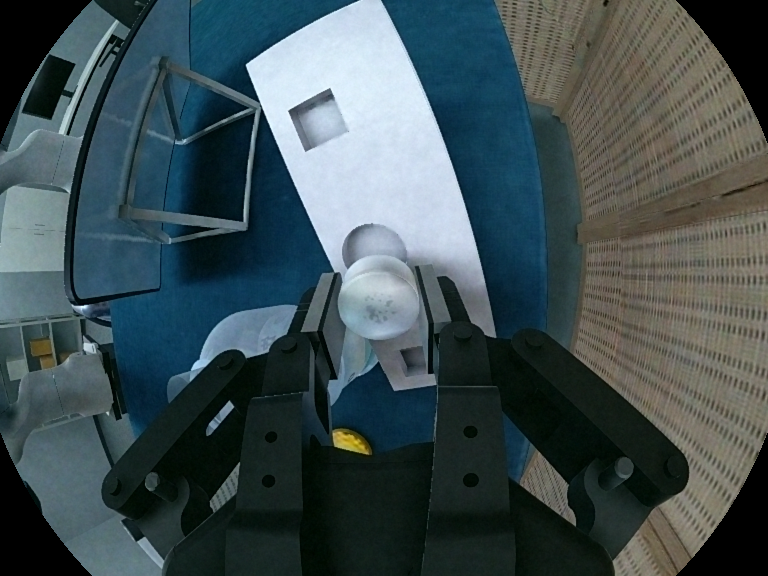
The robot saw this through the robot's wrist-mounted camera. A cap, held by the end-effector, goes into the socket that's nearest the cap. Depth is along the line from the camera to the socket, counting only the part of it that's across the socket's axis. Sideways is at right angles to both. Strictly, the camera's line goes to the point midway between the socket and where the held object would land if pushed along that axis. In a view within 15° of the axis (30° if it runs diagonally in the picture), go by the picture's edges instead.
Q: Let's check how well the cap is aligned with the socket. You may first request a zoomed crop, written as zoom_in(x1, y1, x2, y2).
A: zoom_in(310, 190, 460, 340)
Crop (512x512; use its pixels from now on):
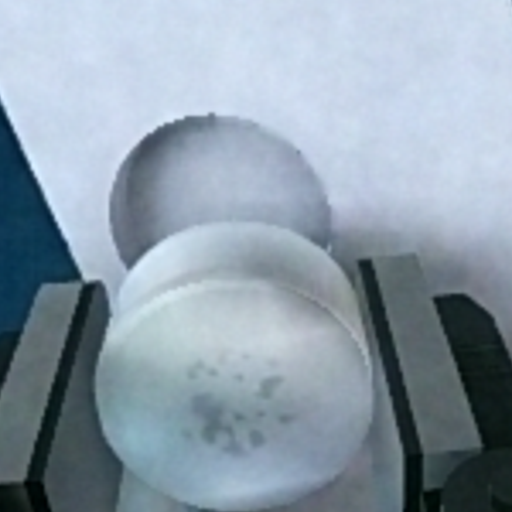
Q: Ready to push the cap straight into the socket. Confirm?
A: No. Tilt the cap's tail end 8.8° left and 4.0° to the far side, pivoting on its leading end. Shift the cap 8.4 mm left. Then slide it straight in.
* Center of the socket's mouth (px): (218, 224)
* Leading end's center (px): (237, 337)
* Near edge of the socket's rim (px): (262, 125)
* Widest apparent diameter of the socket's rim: 227 px
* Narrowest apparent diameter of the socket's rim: 205 px
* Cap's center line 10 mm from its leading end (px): (235, 381)
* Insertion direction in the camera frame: [0.17, -0.47, 0.86]
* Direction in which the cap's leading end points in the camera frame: [0.01, -0.48, 0.88]
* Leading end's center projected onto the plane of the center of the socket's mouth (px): (270, 250)
